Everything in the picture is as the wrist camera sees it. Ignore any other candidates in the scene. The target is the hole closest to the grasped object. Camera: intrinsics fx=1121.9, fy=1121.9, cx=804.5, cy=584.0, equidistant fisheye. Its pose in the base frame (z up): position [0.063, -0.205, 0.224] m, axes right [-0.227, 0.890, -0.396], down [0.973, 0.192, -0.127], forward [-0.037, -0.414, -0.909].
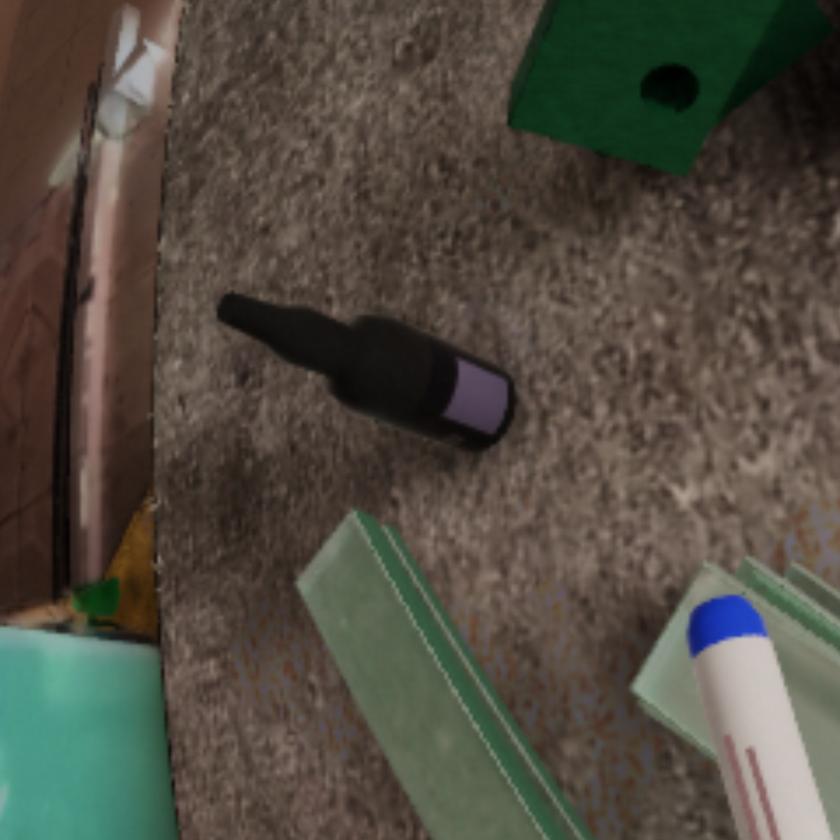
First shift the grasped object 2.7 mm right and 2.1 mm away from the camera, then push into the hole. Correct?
No. Swing the grasped object's tail end 8 degrees left and 8 degrees toward the camera, pivoting on its leading end. Then make that move, and slide it straight in.
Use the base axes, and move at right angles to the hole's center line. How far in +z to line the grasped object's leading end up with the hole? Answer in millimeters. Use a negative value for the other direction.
-3.0
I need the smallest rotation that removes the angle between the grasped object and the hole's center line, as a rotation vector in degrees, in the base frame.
[7, -9, -3]
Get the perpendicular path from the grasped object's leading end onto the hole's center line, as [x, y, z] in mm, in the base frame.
[0.1, 1.8, -3.0]
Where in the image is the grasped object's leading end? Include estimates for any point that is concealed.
(716, 599)
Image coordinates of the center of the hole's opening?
(669, 89)
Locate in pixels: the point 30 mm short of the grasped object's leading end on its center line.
(774, 800)
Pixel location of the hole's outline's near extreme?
(667, 64)
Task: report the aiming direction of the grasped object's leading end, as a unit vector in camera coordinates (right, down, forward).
[-0.28, -0.86, 0.42]
